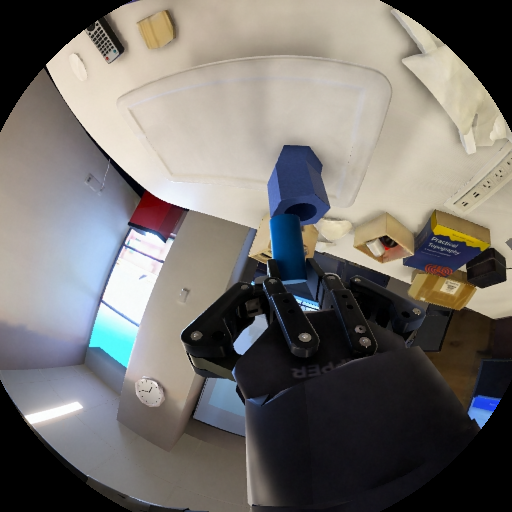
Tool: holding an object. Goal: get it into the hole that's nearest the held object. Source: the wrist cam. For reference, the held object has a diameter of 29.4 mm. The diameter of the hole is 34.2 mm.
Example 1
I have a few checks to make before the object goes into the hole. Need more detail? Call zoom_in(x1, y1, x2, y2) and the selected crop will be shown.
zoom_in(200, 170, 350, 320)
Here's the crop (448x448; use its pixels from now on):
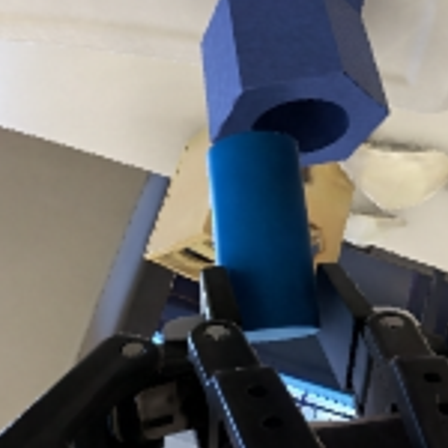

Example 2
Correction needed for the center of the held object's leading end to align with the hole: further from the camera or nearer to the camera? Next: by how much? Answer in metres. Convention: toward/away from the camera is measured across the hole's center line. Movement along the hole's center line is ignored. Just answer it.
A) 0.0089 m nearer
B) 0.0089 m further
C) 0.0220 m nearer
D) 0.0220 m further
B

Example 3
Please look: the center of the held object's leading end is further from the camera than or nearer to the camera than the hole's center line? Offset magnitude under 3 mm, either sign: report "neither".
nearer

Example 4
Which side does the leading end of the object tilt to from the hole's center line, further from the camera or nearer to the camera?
nearer

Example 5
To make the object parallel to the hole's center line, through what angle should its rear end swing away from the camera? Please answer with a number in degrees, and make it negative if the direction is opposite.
-6

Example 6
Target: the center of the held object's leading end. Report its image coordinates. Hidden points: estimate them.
[252, 150]

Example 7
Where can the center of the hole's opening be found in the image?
[300, 128]

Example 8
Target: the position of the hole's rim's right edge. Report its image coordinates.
[349, 122]

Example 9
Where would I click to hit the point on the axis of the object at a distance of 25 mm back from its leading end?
[260, 224]

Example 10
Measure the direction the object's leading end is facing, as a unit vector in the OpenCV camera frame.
[-0.05, -0.96, 0.26]

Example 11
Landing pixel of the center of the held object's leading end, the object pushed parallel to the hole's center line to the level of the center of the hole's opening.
[248, 121]

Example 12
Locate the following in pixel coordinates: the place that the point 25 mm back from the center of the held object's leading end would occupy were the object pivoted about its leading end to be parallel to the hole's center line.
[261, 221]
